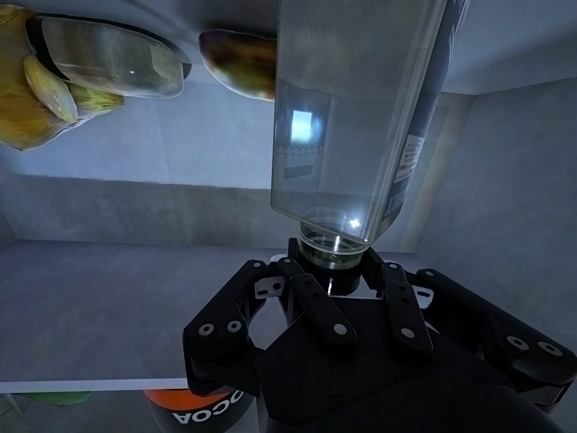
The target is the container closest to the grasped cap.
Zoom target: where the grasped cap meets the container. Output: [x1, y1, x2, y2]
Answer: [260, 190, 390, 320]
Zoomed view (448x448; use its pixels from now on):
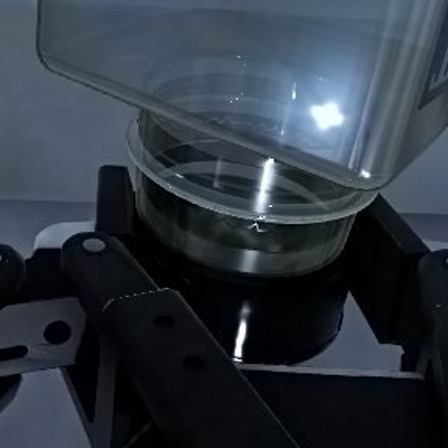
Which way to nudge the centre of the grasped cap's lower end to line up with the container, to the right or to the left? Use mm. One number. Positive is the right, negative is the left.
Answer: -0.2
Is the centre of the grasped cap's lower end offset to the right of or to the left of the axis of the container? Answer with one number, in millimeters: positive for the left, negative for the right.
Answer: -0.2
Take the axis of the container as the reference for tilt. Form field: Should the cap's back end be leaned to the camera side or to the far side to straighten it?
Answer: The back end should be leaned 5° to the far side.
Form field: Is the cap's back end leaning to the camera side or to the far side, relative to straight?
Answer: The back end leans 5° to the camera side.
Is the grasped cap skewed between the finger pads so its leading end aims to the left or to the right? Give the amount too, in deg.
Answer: Right, 2 deg
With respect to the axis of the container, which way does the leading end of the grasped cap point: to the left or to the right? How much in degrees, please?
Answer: Left, 1 deg
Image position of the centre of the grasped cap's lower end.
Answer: (236, 222)
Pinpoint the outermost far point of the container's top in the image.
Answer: (247, 162)
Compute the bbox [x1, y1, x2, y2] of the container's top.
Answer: [135, 158, 345, 278]
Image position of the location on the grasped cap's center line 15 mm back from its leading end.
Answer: (227, 276)
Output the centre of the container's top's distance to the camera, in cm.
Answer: 16.0 cm
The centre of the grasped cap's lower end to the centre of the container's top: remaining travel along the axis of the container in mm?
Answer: 3.6 mm
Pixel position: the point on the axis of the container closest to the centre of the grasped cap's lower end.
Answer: (235, 222)
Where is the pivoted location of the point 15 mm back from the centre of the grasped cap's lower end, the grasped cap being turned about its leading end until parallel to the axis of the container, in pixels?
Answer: (226, 273)
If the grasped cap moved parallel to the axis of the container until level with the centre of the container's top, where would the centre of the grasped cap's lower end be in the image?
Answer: (238, 209)
